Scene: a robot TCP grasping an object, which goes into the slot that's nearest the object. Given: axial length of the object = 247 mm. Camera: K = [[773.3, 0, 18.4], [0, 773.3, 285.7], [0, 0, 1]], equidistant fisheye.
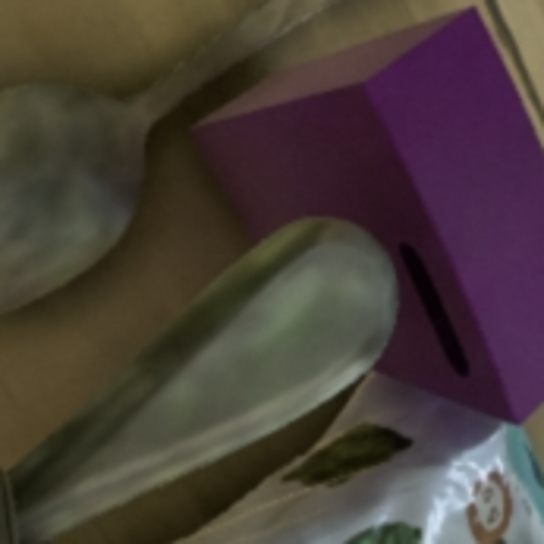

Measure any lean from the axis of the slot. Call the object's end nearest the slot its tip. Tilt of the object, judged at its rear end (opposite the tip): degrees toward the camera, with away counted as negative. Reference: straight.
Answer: -4°

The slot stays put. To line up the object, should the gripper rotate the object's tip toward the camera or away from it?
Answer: Rotate the tip 4° away from the camera.

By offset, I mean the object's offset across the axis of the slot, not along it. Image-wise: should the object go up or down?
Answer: Down

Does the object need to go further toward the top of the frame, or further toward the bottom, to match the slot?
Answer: Further toward the bottom

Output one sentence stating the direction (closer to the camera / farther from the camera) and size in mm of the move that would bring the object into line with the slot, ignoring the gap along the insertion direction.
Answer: Move it 11.1 mm farther from the camera.

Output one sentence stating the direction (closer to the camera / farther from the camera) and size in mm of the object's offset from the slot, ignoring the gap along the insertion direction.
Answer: The object is 11.1 mm closer to the camera.
